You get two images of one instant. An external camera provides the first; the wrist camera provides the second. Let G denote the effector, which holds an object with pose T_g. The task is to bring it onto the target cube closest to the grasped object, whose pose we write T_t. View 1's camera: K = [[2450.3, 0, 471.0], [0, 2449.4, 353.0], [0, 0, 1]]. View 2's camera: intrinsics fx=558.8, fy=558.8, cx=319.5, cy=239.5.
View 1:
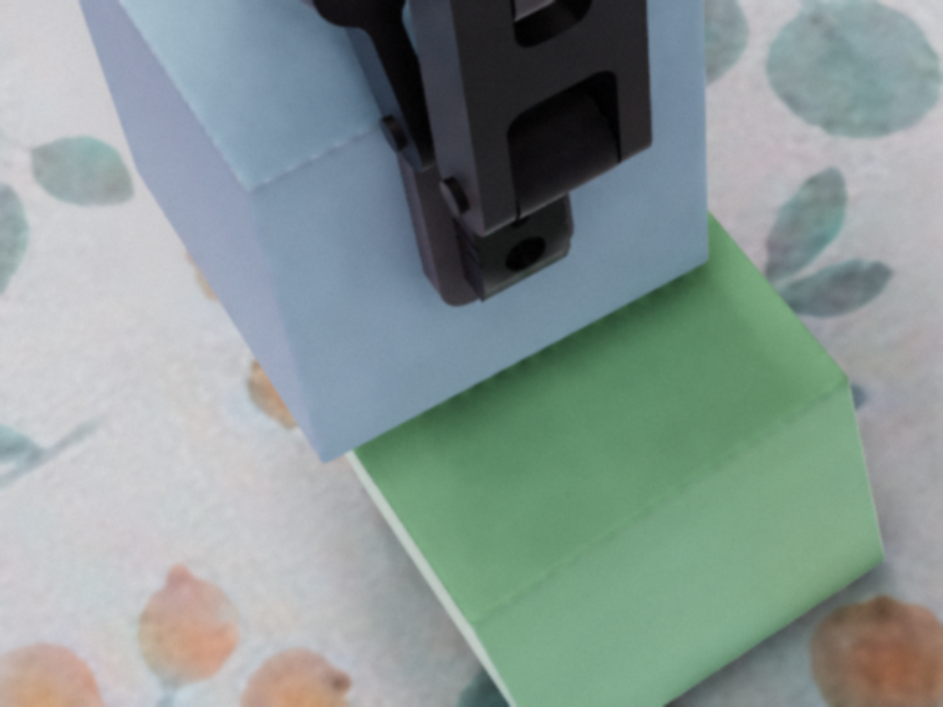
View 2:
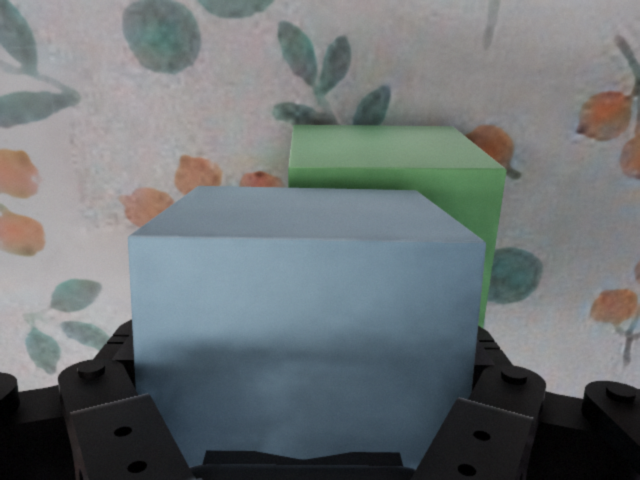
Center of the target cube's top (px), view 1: (543, 342)
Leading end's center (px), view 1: (415, 215)
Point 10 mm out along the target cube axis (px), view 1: (531, 311)
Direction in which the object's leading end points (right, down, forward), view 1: [0.10, 0.56, 0.82]
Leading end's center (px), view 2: (305, 293)
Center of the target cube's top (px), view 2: (390, 268)
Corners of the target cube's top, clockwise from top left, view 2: (286, 165), (508, 168), (480, 357), (287, 356)
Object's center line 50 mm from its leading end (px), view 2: (304, 361)
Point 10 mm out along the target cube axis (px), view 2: (395, 281)
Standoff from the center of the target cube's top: 7.9 mm
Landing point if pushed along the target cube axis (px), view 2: (305, 282)
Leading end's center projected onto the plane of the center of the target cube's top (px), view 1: (426, 240)
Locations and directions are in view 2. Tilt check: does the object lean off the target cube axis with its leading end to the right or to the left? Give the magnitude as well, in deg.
Left, 1 degree
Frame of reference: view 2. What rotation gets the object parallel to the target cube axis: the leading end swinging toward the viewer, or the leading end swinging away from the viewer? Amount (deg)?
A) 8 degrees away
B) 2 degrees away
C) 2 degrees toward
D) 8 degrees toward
D
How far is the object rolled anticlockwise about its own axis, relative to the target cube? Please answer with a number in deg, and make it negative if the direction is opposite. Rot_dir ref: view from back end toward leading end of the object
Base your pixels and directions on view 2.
-1
